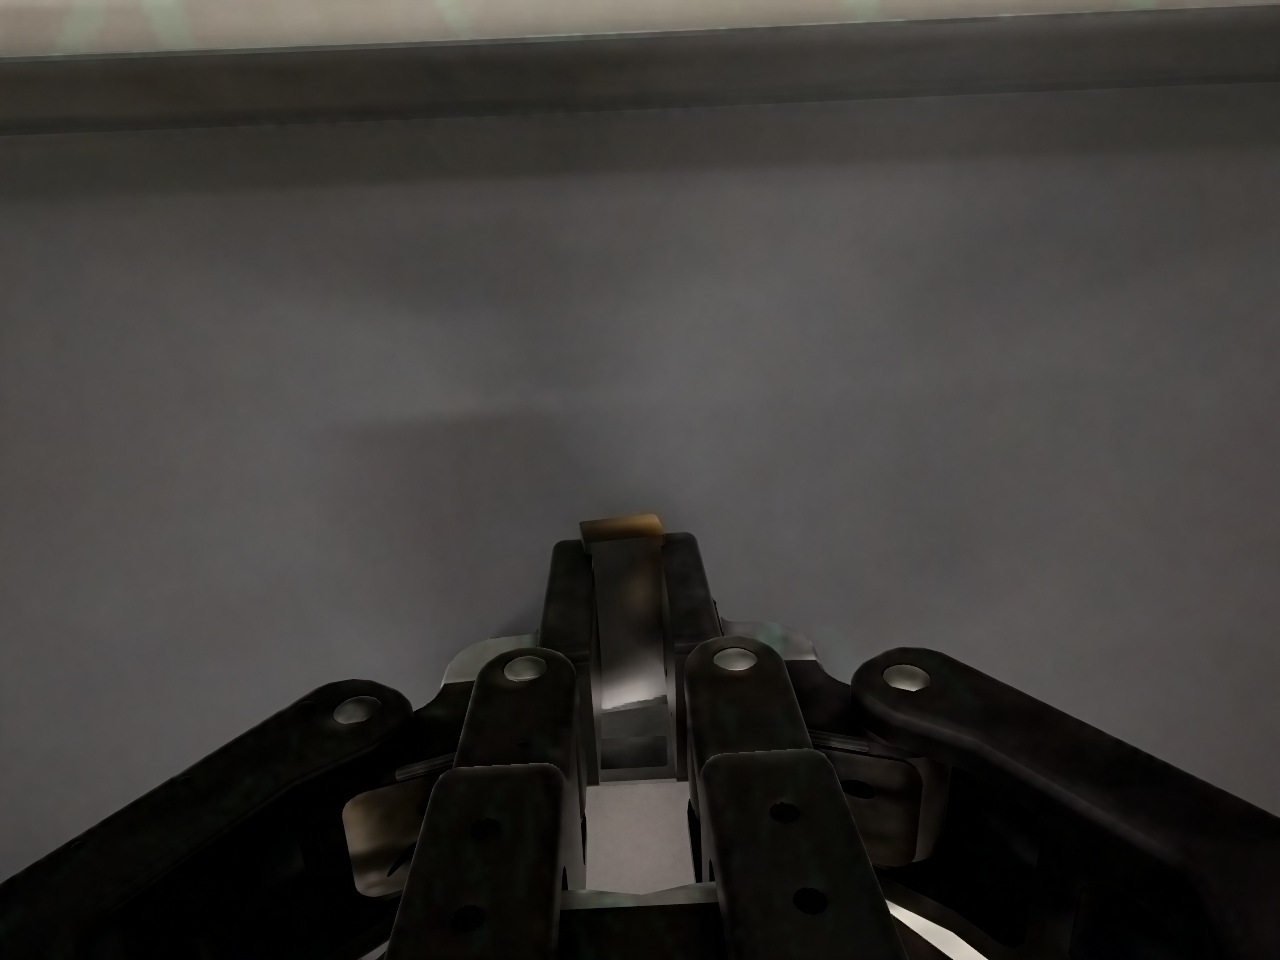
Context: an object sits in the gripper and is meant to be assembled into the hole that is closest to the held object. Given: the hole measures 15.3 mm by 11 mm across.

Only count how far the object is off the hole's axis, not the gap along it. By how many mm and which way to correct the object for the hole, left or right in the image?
1.7 mm left
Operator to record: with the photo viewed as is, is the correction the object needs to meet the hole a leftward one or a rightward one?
Leftward
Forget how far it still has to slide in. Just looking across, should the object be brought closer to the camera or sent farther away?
closer
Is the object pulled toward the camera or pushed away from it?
pushed
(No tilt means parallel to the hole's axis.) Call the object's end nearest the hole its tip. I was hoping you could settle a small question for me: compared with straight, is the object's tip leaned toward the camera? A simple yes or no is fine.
No
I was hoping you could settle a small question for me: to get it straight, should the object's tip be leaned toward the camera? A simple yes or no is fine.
Yes
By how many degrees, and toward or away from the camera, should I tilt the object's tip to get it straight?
11 degrees, toward the camera.
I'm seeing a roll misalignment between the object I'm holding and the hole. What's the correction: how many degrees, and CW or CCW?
10° CW
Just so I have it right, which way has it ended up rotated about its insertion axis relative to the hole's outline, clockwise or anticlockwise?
Anticlockwise
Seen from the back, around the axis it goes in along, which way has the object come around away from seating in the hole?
Counterclockwise
